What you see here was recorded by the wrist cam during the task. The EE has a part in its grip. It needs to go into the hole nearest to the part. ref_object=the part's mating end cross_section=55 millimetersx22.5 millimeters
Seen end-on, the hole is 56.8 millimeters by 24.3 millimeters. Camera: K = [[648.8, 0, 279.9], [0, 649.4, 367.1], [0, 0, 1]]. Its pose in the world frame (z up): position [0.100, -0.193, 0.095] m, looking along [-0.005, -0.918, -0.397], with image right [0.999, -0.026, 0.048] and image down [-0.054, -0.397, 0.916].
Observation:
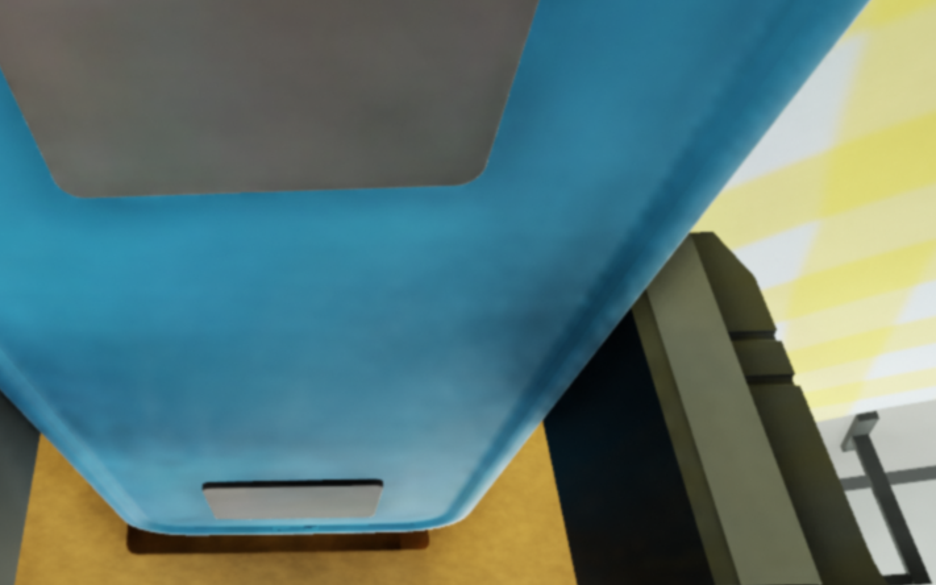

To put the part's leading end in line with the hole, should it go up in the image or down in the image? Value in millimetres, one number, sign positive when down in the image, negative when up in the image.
0.4
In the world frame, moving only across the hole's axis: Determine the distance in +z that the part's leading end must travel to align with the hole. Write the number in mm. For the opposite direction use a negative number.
0.4
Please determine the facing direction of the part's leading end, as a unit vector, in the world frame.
[0.01, -1.00, 0.09]
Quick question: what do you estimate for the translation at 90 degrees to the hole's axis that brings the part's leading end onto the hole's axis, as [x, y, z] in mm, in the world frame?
[-0.1, 0.0, 0.4]
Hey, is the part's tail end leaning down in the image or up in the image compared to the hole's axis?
Up
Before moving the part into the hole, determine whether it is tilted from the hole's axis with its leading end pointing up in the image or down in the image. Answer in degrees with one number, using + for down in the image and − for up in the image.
4
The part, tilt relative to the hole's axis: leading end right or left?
Right
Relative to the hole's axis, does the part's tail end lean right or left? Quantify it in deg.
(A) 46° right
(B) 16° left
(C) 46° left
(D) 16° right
B
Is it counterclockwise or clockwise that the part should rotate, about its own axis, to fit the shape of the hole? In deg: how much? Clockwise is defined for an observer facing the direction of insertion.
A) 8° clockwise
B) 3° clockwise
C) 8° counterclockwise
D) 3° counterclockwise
D
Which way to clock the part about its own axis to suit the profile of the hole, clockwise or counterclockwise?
Counterclockwise
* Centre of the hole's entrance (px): (283, 486)
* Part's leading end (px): (294, 473)
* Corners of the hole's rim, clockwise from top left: (132, 420), (414, 428), (430, 549), (126, 555)
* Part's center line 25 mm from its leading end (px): (291, 415)
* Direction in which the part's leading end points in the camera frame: [0.04, 0.48, 0.88]
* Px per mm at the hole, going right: 5.2
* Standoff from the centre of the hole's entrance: 8.2 mm
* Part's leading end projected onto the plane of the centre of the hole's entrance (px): (284, 483)
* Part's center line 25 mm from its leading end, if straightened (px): (338, 428)
